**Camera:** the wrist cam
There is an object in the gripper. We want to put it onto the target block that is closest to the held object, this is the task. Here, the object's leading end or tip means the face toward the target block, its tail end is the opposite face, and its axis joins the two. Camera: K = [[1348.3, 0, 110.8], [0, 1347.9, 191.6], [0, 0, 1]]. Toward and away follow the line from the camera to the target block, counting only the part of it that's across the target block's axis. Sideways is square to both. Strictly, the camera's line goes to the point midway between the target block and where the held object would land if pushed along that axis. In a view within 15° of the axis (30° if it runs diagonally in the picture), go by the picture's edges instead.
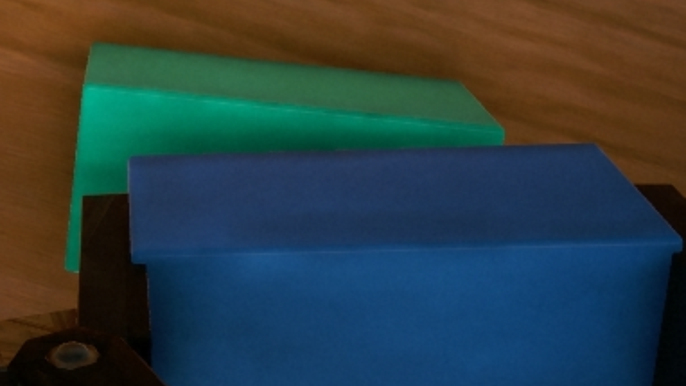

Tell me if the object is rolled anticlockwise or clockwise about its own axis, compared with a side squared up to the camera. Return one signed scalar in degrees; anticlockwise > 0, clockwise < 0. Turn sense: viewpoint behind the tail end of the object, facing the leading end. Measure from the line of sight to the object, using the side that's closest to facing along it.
-22

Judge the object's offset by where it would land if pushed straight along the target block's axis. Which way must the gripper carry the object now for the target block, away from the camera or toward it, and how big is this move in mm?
Toward the camera, 3.4 mm.

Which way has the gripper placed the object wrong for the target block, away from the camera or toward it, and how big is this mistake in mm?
Away from the camera, 3.4 mm.

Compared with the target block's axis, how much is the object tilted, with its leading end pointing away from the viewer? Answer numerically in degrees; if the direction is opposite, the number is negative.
-6

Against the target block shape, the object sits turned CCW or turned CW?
CCW

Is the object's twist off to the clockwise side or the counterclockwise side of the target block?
counterclockwise
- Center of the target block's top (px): [281, 203]
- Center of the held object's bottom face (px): [356, 248]
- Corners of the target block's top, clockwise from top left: [82, 82], [509, 128], [470, 318], [62, 274]
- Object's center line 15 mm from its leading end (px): [378, 302]
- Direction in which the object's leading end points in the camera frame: [-0.01, -0.40, 0.92]
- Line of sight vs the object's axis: 28°
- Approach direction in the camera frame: [0.02, -0.31, 0.95]
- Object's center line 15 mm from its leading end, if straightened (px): [375, 291]
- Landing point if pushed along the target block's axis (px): [339, 206]
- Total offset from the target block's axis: 8.3 mm
